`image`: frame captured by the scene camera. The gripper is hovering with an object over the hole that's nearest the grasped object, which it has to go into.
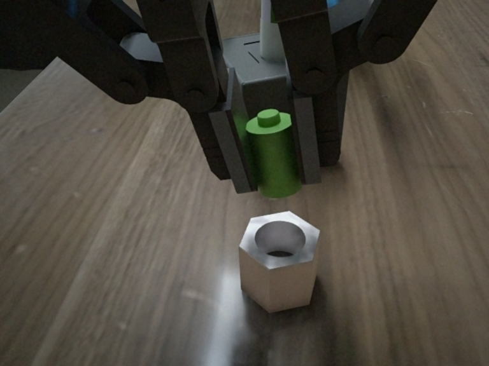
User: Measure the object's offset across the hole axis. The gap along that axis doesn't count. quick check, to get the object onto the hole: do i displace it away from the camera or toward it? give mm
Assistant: toward the camera, 5.2 mm
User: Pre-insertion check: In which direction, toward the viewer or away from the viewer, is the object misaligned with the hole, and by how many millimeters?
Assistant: Away from the viewer, 5.2 mm
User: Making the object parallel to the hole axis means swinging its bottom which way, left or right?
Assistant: left
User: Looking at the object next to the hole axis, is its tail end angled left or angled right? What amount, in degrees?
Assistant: left, 10°
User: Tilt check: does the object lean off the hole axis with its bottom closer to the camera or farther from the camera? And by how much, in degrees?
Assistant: closer, 7°
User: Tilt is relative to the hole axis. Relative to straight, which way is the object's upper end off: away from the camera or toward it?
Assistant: Its upper end is off away from the camera.
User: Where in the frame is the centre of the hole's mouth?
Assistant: (280, 238)
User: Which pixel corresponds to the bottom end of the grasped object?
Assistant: (280, 185)
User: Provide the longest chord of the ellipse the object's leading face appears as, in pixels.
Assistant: 46 px
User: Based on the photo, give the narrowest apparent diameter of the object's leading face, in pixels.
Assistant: 24 px
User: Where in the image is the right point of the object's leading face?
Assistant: (303, 183)
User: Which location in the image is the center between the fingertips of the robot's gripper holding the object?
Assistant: (275, 155)
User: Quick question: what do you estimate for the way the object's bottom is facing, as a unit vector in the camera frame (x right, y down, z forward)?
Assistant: [0.19, 0.84, 0.50]
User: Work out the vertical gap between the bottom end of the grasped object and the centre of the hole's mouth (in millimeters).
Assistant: 20.9 mm
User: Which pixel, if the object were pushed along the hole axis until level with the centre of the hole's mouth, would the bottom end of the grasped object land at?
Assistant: (280, 228)
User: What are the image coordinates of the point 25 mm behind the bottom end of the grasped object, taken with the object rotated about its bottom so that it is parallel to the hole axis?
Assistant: (281, 125)
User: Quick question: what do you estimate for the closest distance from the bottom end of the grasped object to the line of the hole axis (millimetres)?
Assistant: 5.2 mm
